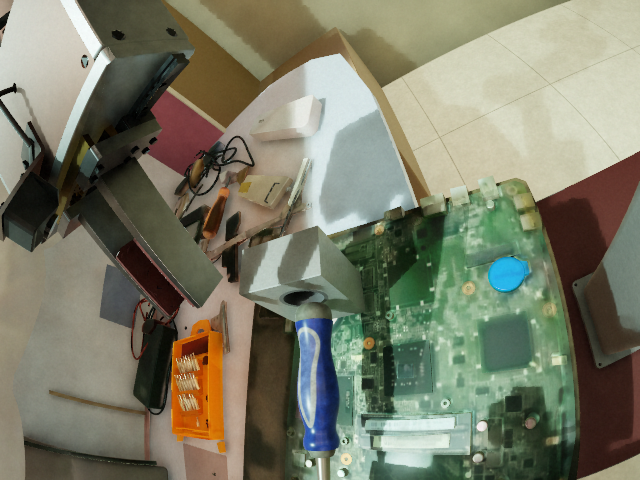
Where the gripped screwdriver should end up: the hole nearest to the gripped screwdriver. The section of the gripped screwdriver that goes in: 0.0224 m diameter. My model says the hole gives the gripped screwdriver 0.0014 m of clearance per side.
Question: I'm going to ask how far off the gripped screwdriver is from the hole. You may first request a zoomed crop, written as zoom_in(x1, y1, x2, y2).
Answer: zoom_in(170, 230, 390, 450)
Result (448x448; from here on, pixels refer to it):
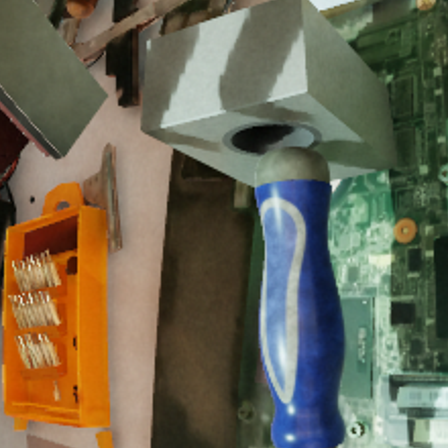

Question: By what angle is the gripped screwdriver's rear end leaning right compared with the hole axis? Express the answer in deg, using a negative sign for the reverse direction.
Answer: 1

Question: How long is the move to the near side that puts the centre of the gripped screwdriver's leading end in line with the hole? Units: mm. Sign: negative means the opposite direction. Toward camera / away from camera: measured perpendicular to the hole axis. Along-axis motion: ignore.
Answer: 2

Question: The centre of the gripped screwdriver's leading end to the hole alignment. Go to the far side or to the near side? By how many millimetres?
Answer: 2 mm to the near side

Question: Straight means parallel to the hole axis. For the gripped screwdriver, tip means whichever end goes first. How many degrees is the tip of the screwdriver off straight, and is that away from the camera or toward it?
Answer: 4°, toward the camera

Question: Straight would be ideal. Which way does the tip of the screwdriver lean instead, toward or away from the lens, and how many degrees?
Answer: Toward the lens, 4°
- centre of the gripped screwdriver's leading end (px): (291, 149)
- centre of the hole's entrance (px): (272, 140)
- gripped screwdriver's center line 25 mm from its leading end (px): (295, 230)
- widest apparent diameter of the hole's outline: 83 px
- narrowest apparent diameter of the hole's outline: 30 px
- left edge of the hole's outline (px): (230, 141)
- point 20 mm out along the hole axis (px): (274, 203)
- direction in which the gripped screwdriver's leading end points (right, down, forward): [-0.06, -0.88, 0.47]
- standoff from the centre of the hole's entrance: 3 mm
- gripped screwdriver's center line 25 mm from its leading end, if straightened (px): (295, 229)
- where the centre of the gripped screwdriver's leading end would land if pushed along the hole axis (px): (290, 142)
